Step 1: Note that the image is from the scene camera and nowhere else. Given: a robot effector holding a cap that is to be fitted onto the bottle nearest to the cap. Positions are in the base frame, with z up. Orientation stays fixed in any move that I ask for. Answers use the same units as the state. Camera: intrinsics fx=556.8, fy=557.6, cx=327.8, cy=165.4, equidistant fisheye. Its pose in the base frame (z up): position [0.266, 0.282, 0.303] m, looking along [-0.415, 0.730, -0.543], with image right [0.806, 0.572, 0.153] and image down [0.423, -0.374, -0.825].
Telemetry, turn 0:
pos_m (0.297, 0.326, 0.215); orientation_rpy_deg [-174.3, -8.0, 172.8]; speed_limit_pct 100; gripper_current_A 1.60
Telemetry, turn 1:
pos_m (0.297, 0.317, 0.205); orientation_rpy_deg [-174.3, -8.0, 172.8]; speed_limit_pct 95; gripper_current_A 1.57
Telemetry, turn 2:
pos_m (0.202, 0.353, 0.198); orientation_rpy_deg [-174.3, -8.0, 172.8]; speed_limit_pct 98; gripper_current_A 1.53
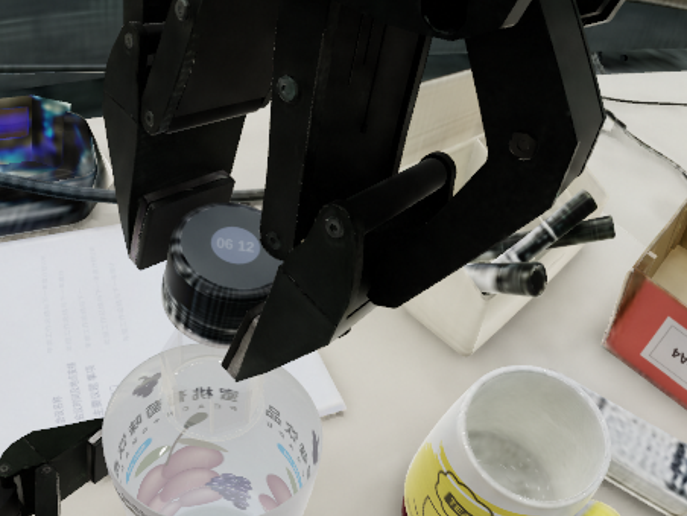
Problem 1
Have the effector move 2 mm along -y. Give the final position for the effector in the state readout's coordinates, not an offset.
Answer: (0.202, 0.351, 0.198)

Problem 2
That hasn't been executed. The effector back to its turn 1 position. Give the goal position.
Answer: (0.297, 0.317, 0.205)
